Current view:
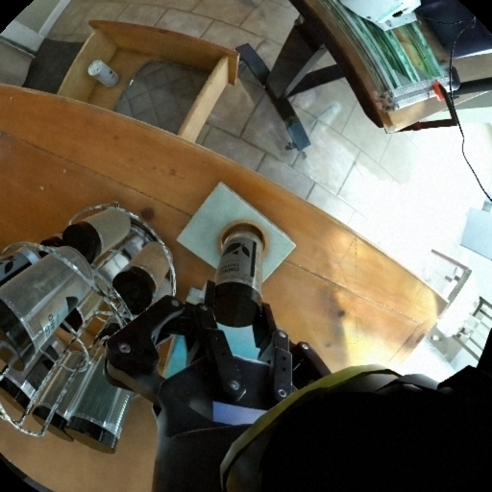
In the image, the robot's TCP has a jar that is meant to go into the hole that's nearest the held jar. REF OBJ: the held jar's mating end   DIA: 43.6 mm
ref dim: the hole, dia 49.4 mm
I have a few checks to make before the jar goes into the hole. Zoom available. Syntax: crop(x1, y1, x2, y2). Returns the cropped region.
crop(180, 190, 310, 320)
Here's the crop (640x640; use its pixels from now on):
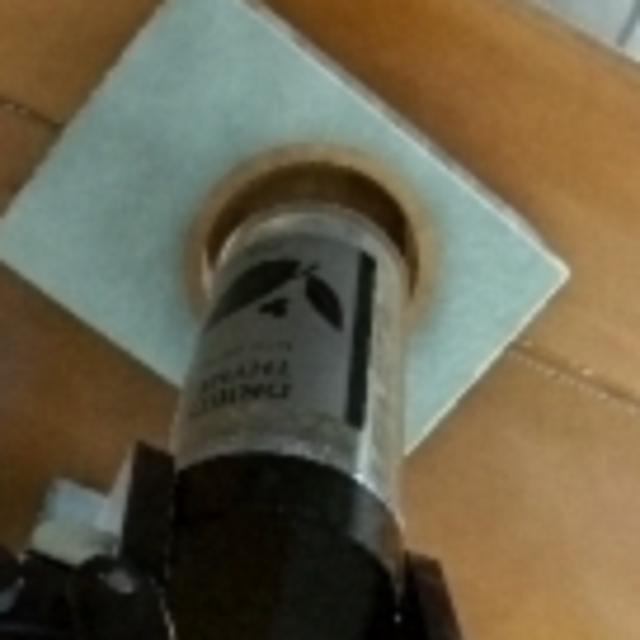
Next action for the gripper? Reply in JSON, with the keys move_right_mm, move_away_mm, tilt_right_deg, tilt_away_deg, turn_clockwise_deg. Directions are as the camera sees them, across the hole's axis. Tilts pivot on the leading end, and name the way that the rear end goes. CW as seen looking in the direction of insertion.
{"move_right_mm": 0.4, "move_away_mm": -0.4, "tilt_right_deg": 12, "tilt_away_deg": -14, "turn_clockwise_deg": 0}
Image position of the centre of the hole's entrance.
(311, 267)
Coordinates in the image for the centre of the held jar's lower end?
(312, 280)
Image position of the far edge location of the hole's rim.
(331, 365)
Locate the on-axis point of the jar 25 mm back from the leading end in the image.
(301, 351)
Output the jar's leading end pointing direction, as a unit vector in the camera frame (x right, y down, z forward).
[0.08, -0.57, 0.82]
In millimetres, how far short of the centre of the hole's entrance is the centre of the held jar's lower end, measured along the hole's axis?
Can't tell exactly from this far: roughly 0 to 26 mm. A closer look would settle it.
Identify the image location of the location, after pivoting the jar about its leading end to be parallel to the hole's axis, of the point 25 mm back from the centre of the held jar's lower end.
(320, 322)
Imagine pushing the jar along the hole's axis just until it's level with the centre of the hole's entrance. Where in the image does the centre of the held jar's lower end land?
(310, 270)
